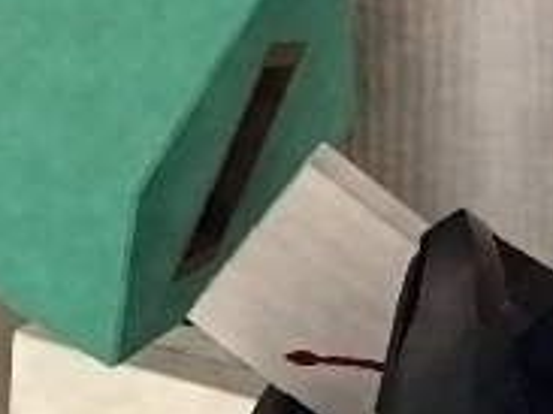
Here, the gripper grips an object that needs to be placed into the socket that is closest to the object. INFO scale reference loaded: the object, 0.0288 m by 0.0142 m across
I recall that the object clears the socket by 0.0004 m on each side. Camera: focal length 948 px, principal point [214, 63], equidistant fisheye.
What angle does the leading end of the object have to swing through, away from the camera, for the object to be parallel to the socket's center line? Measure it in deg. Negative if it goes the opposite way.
+13
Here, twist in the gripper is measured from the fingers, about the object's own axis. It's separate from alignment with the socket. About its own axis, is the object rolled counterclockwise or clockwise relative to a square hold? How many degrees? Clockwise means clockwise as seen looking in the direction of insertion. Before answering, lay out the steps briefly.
Across its leading end, its midline runs from [196, 299] to [316, 150]
Square in the fingers, that would run from [202, 291] to [311, 156]
So it's rolled about 11° clockwise
So: 11 degrees clockwise
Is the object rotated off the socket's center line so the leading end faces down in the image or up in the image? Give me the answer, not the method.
up
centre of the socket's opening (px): [240, 161]
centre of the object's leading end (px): [254, 228]
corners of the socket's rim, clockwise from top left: [264, 66], [295, 64], [220, 241], [182, 262]
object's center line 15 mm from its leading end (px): [338, 293]
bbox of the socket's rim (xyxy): [182, 64, 295, 262]
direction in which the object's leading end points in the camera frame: [-0.79, -0.61, 0.11]
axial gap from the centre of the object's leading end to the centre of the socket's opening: 6.2 mm
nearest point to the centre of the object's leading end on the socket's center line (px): [278, 180]
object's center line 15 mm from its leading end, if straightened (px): [349, 276]
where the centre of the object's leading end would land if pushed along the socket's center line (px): [216, 208]
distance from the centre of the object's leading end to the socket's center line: 7.6 mm
